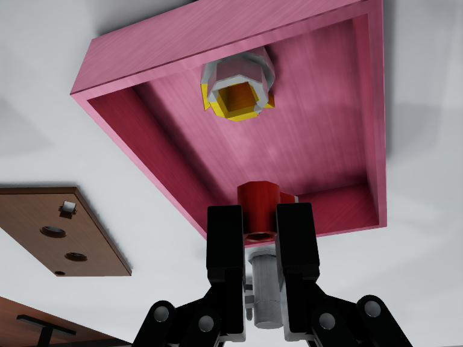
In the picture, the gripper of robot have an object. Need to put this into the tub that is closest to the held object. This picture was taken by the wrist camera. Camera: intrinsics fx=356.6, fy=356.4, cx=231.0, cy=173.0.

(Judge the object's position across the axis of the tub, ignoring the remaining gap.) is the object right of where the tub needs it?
yes
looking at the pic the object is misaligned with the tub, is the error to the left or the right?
to the right
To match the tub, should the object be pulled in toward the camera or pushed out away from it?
Pushed out
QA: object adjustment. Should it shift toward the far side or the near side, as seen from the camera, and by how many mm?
Far side, 5 mm
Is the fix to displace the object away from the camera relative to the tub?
Yes
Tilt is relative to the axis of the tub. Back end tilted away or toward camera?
away
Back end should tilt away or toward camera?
toward
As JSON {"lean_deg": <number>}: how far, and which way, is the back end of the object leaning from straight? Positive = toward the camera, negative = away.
{"lean_deg": -14}
